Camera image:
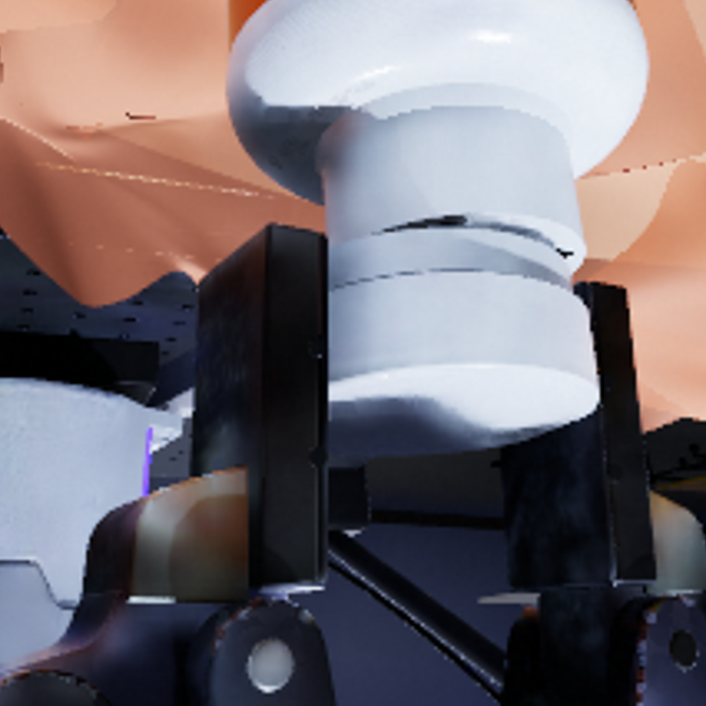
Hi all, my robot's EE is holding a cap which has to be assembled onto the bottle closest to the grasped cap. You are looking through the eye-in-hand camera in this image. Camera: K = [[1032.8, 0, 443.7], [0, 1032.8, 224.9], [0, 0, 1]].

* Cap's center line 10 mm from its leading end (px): (430, 365)
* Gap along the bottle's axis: 2 mm
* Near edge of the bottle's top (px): (454, 214)
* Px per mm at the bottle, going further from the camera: 3.0
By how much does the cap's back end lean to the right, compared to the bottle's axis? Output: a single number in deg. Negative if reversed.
-1.0
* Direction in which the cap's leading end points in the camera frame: [-0.08, -0.90, 0.42]
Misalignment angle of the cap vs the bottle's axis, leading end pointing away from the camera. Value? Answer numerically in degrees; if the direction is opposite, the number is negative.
+0.9
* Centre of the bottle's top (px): (457, 268)
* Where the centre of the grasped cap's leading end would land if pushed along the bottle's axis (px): (423, 277)
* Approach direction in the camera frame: [-0.10, -0.91, 0.41]
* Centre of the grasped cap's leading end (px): (424, 289)
